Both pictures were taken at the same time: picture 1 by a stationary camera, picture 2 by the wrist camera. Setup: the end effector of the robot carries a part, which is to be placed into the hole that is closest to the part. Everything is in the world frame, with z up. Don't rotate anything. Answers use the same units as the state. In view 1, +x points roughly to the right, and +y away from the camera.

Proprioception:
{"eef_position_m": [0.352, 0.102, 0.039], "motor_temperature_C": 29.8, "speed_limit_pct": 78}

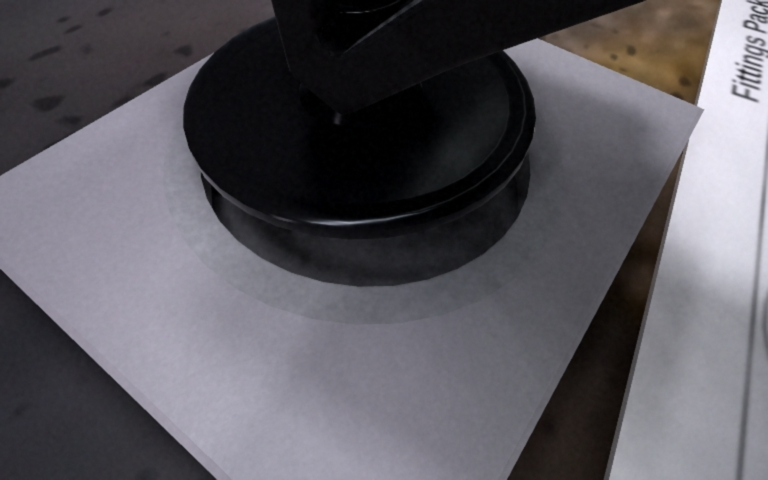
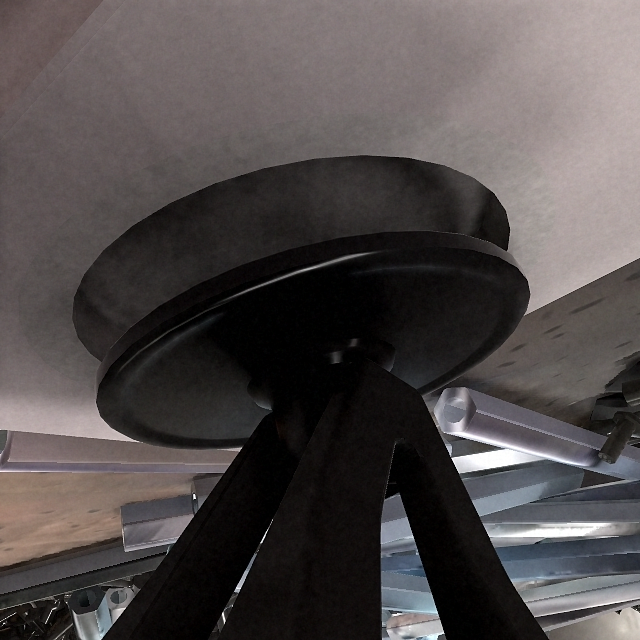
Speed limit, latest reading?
78%
